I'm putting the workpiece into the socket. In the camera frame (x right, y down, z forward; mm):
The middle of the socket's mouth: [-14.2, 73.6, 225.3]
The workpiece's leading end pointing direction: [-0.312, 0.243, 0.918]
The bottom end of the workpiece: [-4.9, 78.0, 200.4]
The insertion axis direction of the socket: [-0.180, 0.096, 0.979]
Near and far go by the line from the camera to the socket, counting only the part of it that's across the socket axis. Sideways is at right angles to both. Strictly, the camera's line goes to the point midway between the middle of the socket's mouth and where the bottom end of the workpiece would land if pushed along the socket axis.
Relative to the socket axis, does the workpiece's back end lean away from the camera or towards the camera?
Towards
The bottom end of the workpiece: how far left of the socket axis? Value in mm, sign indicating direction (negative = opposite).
-0.9
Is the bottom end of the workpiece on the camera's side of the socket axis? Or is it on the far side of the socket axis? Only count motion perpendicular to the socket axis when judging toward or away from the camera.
Far side
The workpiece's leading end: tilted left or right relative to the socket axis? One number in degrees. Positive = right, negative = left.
-11
